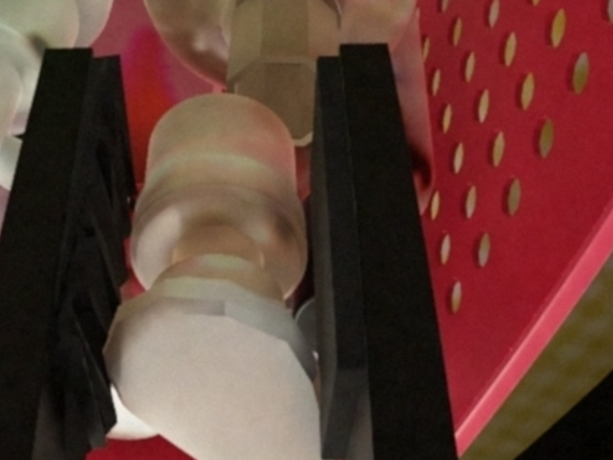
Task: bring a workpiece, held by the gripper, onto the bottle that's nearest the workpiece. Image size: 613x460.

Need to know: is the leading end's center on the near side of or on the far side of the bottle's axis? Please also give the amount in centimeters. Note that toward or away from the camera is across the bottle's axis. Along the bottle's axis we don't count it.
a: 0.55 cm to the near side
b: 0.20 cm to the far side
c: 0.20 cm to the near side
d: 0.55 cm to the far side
d
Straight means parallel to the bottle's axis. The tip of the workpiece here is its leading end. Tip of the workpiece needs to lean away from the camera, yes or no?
No
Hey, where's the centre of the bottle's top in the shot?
(283, 103)
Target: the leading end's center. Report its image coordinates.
(221, 156)
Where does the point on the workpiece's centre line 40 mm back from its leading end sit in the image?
(206, 330)
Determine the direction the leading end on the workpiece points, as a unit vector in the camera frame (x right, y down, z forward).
[0.08, -0.51, 0.86]
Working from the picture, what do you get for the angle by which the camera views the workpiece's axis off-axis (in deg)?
34 deg
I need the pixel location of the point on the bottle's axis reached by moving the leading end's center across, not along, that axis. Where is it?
(282, 133)
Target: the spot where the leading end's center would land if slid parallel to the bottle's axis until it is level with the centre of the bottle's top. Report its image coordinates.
(224, 125)
